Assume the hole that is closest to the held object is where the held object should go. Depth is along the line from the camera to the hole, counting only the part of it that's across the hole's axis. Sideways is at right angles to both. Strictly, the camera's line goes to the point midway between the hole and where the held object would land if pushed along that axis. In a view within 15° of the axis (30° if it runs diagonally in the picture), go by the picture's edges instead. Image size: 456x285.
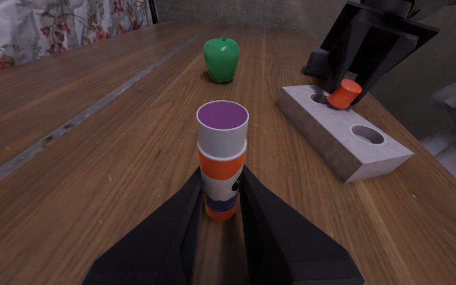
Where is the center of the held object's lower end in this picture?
(336, 101)
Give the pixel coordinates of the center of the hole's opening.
(321, 99)
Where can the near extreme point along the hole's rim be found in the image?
(318, 103)
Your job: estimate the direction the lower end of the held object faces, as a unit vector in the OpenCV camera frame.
[-0.15, 0.57, 0.81]
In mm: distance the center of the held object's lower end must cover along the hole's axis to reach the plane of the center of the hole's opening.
5.4 mm
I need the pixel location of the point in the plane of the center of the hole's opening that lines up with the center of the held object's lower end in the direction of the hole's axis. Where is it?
(334, 105)
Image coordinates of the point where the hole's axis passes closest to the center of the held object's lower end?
(323, 95)
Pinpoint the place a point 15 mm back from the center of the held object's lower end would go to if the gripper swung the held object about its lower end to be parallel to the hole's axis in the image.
(342, 91)
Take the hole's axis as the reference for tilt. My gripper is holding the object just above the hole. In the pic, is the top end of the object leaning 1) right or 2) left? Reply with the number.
1
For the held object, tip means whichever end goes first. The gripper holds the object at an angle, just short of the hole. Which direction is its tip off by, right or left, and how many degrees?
Left, 11 degrees
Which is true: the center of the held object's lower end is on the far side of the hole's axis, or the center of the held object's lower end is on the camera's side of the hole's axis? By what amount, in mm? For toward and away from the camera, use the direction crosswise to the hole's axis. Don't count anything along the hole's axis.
Can't tell exactly from this view: probably between 16.0 mm to the camera's side and 3.0 mm to the camera's side. A closer look or another angle would help.
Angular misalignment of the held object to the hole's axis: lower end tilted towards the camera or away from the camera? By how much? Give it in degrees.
5° away
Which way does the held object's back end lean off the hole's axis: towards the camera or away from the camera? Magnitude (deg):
5° towards
